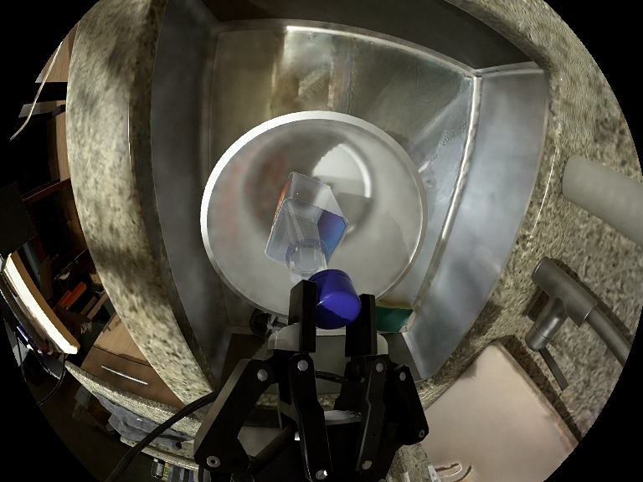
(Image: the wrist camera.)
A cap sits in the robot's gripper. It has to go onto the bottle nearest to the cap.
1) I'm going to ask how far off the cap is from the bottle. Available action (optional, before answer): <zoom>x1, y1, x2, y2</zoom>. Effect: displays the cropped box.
<zoom>260, 200, 390, 330</zoom>
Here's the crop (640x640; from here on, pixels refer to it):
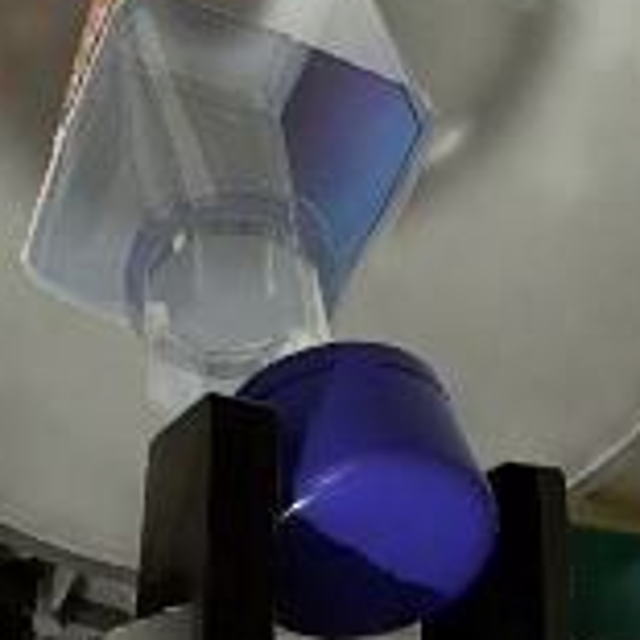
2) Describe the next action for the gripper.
Swing the cap's rear end 6.1 degrees left and 2.7 degrees closer to the camera, pivoting on its leading end. Shift the cap 11.3 mm left and 4.4 mm closer to the camera. Then push it straight on.
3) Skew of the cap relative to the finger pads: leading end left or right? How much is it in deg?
Left, 0.1 degrees
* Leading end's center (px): (333, 440)
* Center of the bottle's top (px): (236, 371)
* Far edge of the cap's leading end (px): (339, 523)
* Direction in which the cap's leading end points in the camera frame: [-0.20, -0.49, 0.85]
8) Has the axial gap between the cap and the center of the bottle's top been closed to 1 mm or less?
No
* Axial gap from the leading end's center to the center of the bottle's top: 11.2 mm
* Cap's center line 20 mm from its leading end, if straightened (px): (352, 552)
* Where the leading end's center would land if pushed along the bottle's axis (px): (323, 387)
